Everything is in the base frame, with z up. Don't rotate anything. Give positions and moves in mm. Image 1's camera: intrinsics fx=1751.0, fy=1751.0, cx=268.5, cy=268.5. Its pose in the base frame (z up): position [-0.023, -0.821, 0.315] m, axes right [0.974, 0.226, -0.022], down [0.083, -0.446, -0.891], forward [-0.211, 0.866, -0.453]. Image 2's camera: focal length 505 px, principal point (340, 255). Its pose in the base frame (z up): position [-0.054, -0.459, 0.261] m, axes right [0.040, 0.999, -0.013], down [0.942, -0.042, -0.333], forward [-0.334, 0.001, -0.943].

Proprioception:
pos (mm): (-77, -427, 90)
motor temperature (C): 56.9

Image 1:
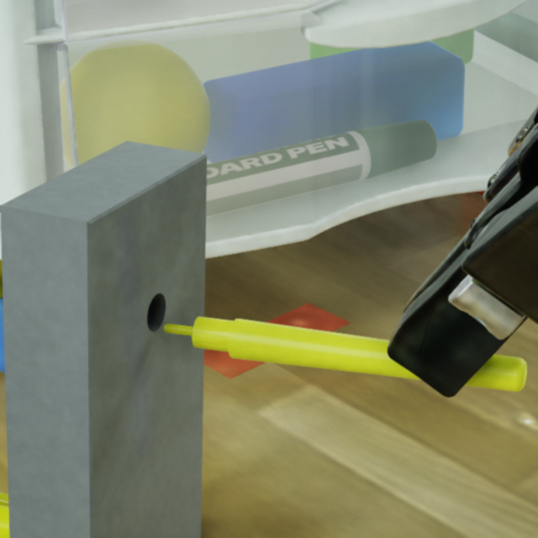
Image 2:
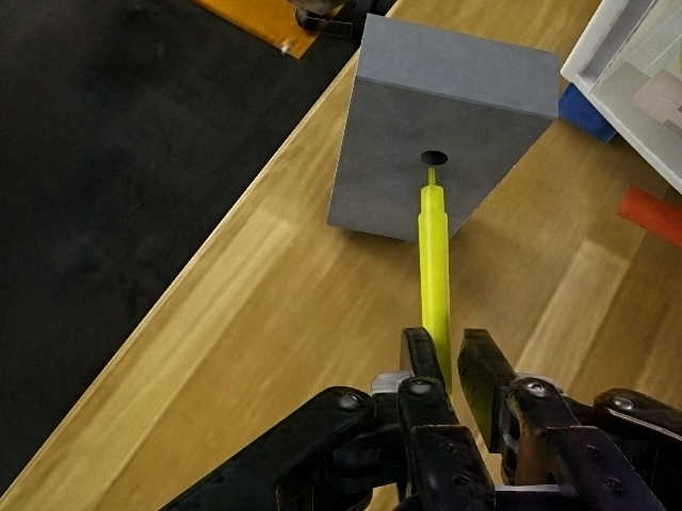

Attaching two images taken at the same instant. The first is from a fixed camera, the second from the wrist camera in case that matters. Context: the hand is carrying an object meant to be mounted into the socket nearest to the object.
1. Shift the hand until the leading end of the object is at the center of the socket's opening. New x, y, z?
(-79, -427, 94)

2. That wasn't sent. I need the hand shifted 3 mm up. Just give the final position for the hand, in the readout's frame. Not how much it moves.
(-77, -427, 93)
